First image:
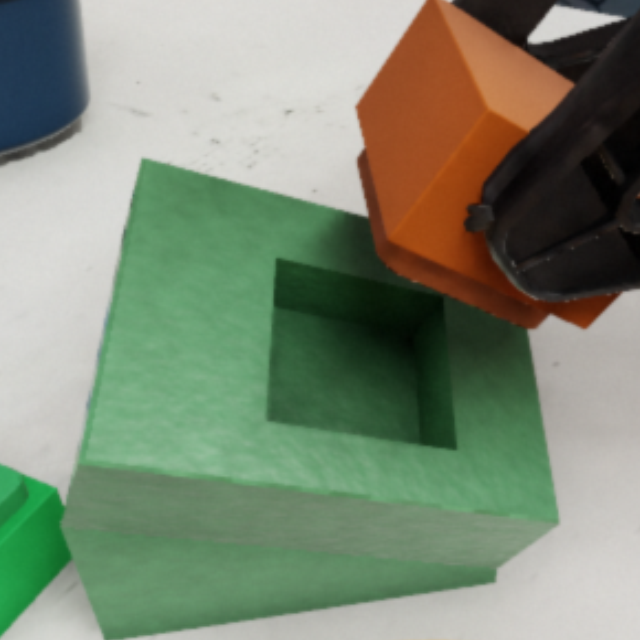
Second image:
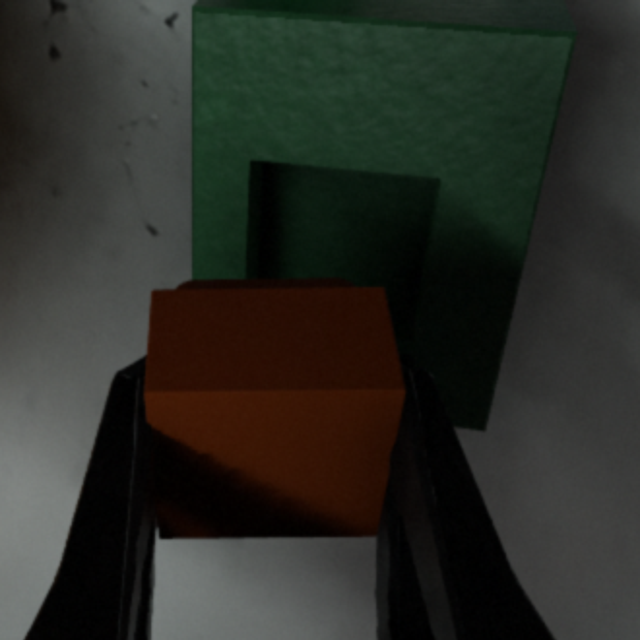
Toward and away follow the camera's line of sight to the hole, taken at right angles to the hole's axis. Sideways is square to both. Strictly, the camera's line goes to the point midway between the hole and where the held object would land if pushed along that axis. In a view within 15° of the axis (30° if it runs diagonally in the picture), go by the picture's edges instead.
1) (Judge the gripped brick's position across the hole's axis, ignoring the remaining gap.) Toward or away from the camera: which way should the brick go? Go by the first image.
Away from the camera

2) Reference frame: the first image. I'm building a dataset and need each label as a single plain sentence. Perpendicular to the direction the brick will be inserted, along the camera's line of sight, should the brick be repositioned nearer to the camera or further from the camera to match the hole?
It should be repositioned further from the camera.

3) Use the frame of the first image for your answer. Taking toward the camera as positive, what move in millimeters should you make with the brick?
-7.5 mm

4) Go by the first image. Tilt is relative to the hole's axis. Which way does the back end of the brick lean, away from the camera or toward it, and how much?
Away from the camera, 17 degrees.

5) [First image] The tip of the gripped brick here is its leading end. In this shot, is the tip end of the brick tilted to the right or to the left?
It's tilted to the left.
